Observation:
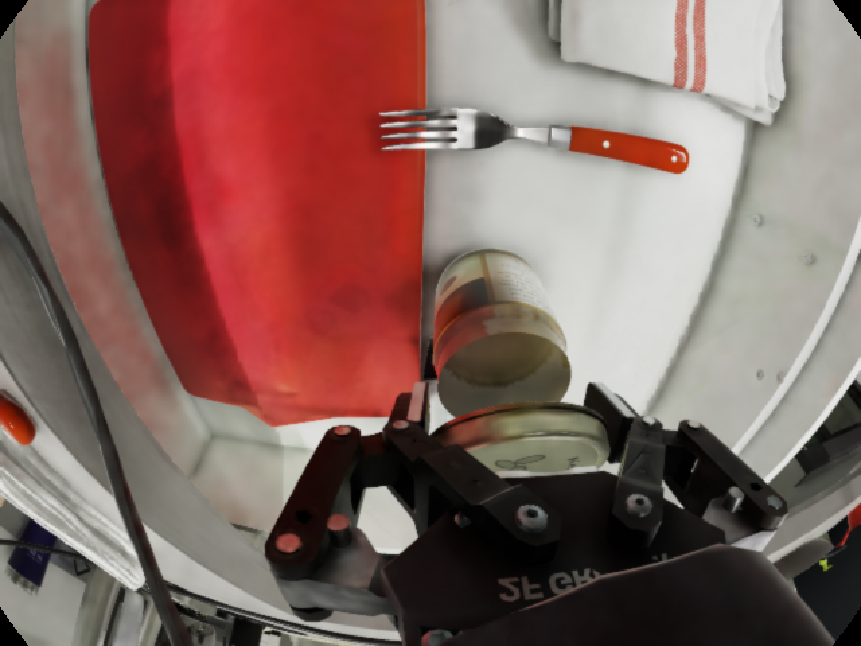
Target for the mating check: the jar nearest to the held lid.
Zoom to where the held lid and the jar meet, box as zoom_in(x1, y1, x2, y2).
zoom_in(380, 210, 660, 490)
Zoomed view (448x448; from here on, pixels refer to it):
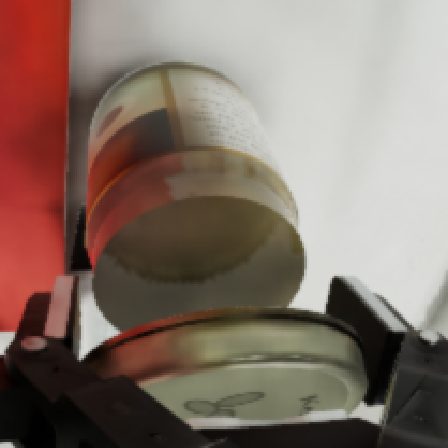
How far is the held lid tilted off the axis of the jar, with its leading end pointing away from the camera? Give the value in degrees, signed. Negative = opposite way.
-11
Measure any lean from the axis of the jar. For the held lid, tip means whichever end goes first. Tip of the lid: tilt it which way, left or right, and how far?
3° to the left
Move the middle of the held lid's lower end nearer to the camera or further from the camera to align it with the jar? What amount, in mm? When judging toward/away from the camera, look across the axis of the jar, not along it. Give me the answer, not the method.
Further, 4.2 mm
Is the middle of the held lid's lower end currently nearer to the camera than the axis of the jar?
Yes
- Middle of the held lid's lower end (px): (219, 379)
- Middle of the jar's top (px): (200, 283)
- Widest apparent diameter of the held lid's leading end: 292 px
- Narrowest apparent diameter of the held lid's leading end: 116 px
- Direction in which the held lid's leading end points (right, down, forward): [0.03, -0.73, 0.68]
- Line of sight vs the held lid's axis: 67°
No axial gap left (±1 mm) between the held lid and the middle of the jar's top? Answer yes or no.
No
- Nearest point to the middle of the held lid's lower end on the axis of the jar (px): (217, 388)
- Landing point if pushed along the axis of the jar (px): (201, 273)
